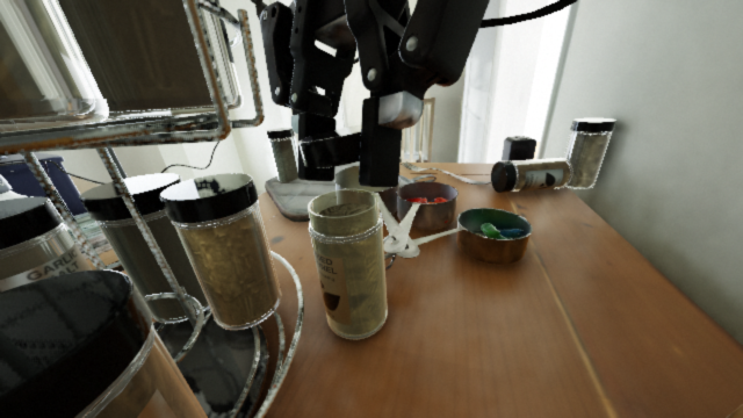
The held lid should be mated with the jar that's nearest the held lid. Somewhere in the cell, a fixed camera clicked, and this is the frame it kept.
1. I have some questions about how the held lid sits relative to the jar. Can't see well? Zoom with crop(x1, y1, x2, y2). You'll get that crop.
crop(270, 80, 430, 240)
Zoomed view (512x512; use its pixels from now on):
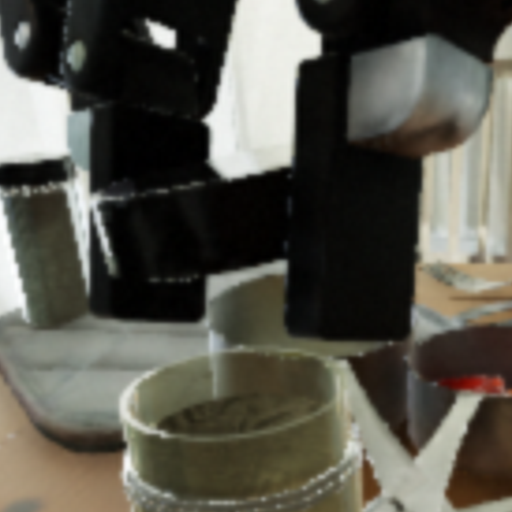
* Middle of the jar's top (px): [234, 388]
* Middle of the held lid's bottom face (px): [246, 240]
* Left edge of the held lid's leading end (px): [111, 269]
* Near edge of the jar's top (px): [238, 438]
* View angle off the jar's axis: 67 deg
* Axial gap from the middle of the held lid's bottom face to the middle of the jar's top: 25.7 mm
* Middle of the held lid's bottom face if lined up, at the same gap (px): [216, 245]
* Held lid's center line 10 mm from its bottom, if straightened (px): [239, 178]
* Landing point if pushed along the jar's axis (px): [262, 382]
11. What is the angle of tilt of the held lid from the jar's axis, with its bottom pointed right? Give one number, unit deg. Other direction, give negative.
7
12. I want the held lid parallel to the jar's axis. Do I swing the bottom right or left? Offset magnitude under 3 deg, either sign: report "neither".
Left
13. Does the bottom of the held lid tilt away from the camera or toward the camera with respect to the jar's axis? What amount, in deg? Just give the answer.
Toward, 3 deg
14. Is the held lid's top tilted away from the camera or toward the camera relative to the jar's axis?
Away
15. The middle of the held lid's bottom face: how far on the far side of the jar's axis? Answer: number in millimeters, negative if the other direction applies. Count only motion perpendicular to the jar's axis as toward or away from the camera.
1.3
